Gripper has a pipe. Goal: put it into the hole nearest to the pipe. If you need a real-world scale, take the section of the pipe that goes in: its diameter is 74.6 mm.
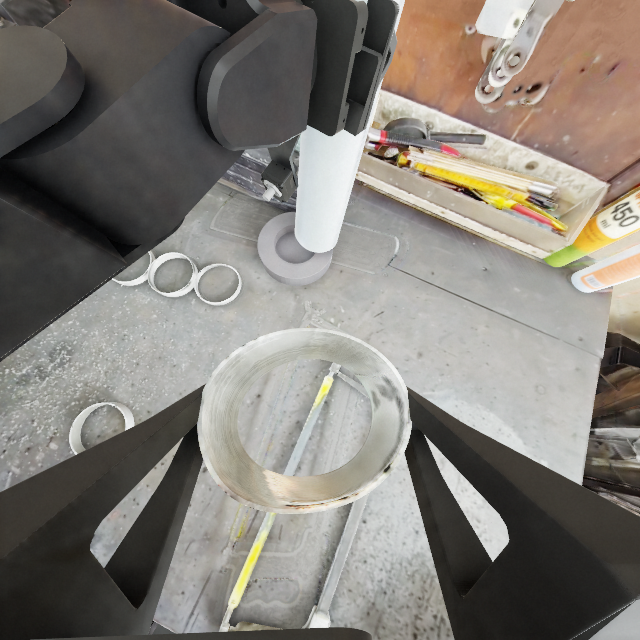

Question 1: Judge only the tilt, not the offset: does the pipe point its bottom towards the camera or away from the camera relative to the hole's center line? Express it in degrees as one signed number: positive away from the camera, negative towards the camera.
-11

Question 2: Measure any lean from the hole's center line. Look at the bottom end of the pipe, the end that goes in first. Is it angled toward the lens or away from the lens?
toward

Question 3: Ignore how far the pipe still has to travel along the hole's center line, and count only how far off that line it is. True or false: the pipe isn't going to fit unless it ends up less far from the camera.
True

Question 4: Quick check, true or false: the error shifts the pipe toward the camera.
False

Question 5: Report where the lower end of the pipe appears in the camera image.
(316, 235)

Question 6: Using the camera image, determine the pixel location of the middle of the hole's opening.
(295, 243)

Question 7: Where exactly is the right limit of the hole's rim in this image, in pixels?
(317, 244)

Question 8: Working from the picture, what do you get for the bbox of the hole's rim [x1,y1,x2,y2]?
[273, 224, 317, 263]

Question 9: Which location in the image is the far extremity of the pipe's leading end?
(315, 219)

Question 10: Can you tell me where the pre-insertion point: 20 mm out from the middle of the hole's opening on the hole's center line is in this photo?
(295, 236)

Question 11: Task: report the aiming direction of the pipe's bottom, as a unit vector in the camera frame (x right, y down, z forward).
[-0.14, 0.44, 0.89]

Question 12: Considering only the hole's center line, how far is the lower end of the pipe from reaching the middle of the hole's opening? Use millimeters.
Unclear from this far: about 0 to 30 mm. A closer look would help.

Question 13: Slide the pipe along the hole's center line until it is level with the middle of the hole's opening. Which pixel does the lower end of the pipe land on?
(316, 238)
